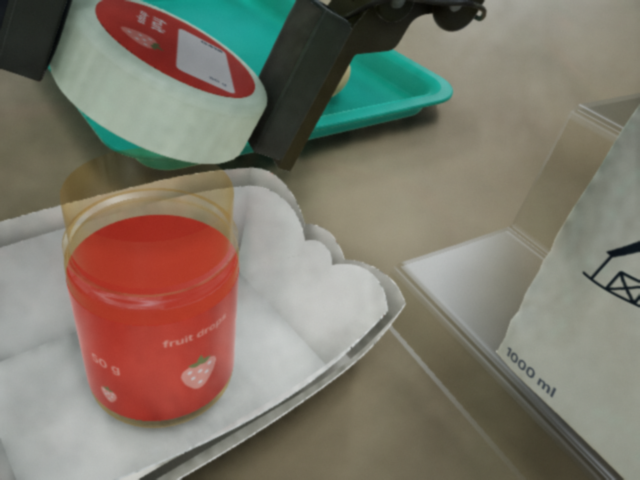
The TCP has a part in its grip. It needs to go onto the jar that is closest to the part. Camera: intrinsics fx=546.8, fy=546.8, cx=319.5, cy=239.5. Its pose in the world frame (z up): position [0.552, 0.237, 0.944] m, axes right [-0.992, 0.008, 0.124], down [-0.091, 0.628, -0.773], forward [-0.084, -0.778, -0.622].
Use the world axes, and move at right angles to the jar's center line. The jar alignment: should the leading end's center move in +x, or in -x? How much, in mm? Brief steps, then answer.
Move right ≈ -3.0 mm, along [-0.97, -0.26, 0.00]
Move away from the camera ≈ -13.4 mm, along [0.26, -0.97, 0.00]
x: -3.0 × -0.97 + -13.4 × 0.26 = -0.6 mm
=> -x, 0.6 mm
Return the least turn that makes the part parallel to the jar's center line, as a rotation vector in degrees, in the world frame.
[-5, 24, 0]
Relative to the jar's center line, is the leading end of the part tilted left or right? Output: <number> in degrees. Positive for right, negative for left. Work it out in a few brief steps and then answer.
Leading end at [154, 103]
10 mm back along its center line: [168, 72]
If it were straight, that would be at [152, 68]
The difference has a component of 16.0 px right
At about 3.82 px/mm, that's 16.0 / 3.82 = 4.2 mm
Its top leans asin(4.2 / 10) = 25° that way, so its leading end points left
=> -25
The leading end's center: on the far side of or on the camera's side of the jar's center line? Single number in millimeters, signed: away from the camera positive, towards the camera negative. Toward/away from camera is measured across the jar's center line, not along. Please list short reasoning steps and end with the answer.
Leading end at [154, 103], jar at [150, 189]
Gap along the axis ≈ 20.0 mm
Pushed straight on, it lands at [158, 163]
Its miss has a component of 24.8 px away from the camera
Scale that way ≈ 1.85 px/mm
Offset = 24.8 / 1.85 = 13.4 mm
=> 13.4
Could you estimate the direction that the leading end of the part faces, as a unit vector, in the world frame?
[0.41, 0.09, -0.91]
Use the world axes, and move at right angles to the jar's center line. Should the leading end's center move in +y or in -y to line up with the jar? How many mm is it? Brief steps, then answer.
Move right ≈ -3.0 mm, along [-0.97, -0.26, 0.00]
Move away from the camera ≈ -13.4 mm, along [0.26, -0.97, 0.00]
y: -3.0 × -0.26 + -13.4 × -0.97 = 13.8 mm
=> +y, 13.8 mm
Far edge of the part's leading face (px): [151, 62]
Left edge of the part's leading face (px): [49, 61]
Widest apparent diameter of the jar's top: 175 px
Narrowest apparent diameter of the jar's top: 94 px
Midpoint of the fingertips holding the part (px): [142, 134]
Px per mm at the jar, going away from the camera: 2.0
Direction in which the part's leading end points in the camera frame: [-0.52, 0.72, 0.46]
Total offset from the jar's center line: 13.7 mm
